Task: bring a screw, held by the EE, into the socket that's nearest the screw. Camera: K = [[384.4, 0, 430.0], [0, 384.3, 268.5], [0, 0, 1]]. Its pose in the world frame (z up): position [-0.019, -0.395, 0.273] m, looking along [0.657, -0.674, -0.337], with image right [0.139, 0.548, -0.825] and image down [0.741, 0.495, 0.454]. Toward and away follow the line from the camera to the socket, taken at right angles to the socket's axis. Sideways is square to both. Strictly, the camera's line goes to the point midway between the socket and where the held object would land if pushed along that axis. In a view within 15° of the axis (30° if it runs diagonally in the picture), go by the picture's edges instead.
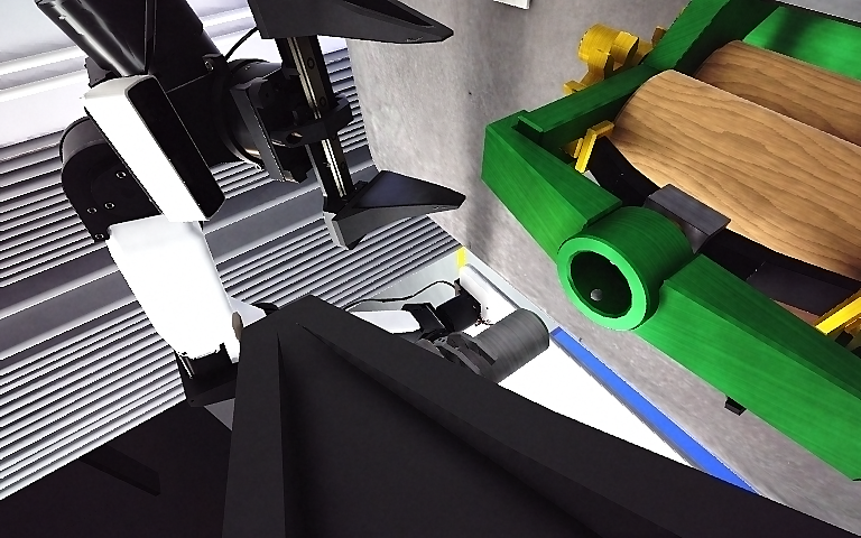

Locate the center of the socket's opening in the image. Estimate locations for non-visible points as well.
(596, 284)
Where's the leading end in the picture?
(536, 326)
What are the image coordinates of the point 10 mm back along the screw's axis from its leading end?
(505, 346)
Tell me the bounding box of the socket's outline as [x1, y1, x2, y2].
[568, 252, 630, 316]
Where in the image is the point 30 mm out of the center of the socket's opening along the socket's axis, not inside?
(515, 340)
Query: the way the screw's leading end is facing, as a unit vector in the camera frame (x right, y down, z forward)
[0.83, -0.45, 0.32]
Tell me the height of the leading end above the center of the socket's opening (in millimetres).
24.5
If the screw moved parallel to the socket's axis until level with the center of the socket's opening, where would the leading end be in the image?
(602, 280)
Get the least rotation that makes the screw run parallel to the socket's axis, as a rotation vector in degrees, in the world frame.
[-1, -1, 0]
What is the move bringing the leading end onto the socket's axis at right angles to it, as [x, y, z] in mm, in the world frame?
[2.6, -1.4, 0.0]
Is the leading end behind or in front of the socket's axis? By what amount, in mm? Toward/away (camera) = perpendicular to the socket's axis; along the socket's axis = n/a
2.9 mm in front
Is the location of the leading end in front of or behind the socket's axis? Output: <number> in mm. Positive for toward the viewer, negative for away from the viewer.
+2.9
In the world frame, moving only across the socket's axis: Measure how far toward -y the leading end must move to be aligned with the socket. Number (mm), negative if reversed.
+1.4
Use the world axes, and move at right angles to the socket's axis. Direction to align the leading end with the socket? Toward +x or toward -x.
+x
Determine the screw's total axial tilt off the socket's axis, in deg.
1.4
